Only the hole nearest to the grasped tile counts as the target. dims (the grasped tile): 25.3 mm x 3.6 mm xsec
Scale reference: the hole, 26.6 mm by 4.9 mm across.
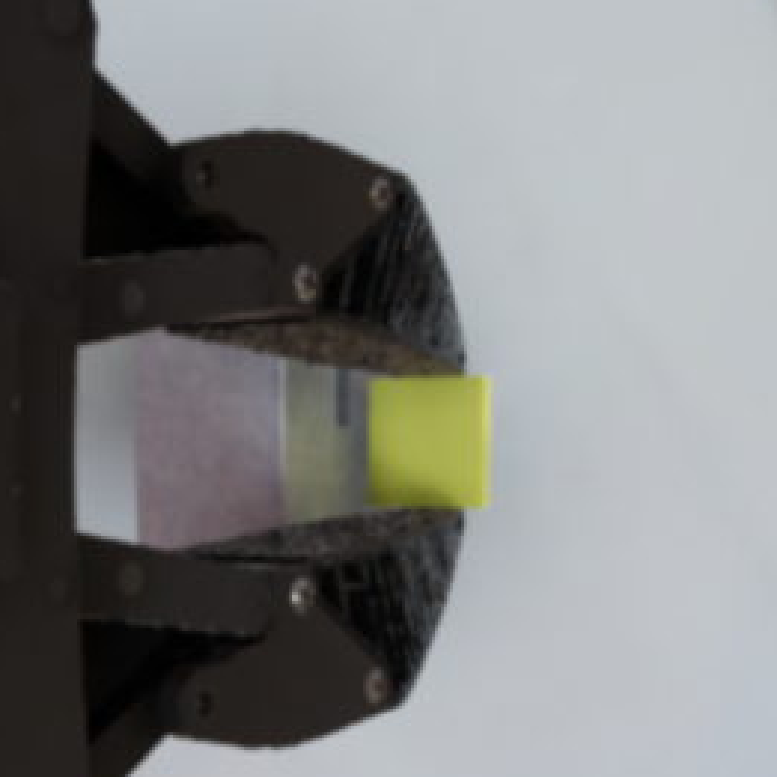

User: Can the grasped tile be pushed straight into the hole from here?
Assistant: No. Shift the grasped tile 16.9 mm up in the image and 4.3 mm towards the camera. Then push it straight in.
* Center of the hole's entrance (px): (343, 359)
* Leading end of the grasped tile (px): (373, 442)
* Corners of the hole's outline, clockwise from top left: (339, 290), (351, 293), (349, 427), (337, 426)
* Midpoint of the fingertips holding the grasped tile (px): (444, 442)
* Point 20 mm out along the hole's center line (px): (433, 353)
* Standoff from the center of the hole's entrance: 4.0 mm
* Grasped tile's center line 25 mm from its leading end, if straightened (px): (485, 439)
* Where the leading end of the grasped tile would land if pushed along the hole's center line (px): (356, 443)
